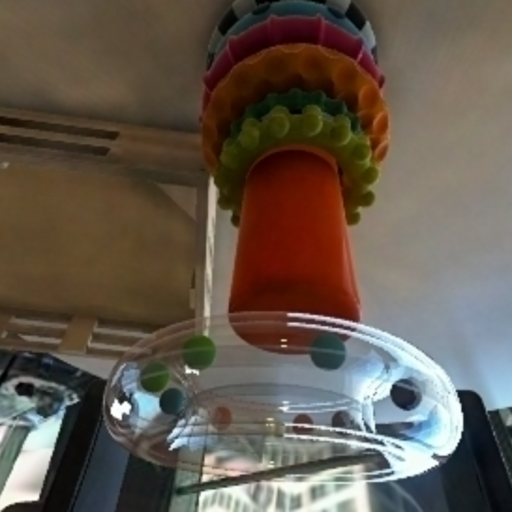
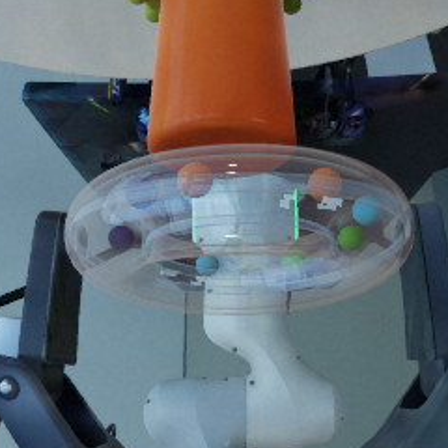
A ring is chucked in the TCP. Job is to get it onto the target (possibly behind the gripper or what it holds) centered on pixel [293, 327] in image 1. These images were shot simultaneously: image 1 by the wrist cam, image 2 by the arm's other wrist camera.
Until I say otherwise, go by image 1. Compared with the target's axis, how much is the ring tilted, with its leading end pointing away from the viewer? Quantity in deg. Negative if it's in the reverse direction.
-6
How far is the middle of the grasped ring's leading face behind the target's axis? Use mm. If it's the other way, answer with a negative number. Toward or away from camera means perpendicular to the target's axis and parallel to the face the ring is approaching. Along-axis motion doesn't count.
-0.5
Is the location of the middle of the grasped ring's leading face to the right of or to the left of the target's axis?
Left
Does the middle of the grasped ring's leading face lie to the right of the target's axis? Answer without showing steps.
No
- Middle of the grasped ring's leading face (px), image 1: (277, 372)
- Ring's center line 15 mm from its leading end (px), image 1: (276, 433)
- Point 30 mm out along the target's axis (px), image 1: (295, 435)
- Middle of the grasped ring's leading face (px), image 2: (239, 209)
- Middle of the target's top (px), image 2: (221, 158)
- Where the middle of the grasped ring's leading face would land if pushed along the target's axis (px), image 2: (238, 158)
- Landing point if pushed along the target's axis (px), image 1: (278, 325)
